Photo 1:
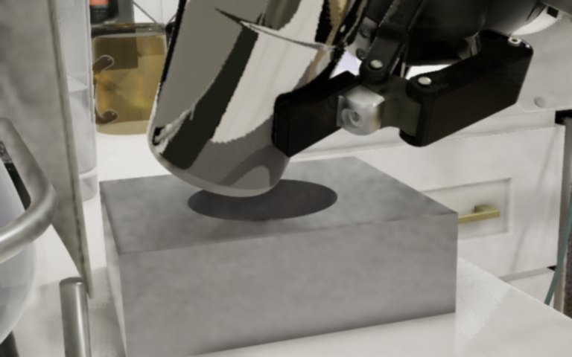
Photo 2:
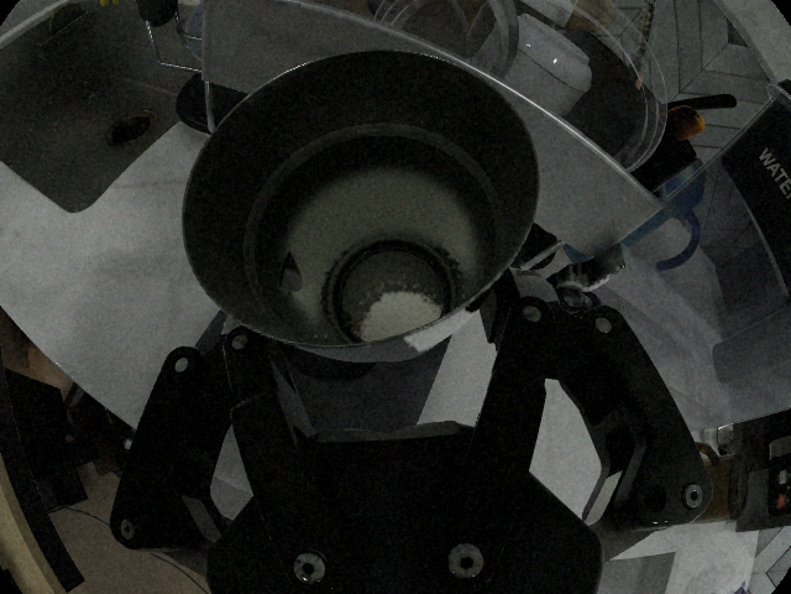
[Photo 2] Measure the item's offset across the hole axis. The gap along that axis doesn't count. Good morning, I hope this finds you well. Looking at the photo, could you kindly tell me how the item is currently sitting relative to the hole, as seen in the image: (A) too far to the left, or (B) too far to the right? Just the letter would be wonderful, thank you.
B
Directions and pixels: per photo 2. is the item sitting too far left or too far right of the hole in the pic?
too far right
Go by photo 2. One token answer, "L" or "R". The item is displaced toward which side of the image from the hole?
R
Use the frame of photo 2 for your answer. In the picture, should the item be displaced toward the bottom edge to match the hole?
Yes
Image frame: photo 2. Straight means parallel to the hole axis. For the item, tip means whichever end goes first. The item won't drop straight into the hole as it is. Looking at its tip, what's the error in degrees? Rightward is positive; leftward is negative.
+24°
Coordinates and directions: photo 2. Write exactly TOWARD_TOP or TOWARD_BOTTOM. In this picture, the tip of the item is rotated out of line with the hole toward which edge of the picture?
TOWARD_TOP
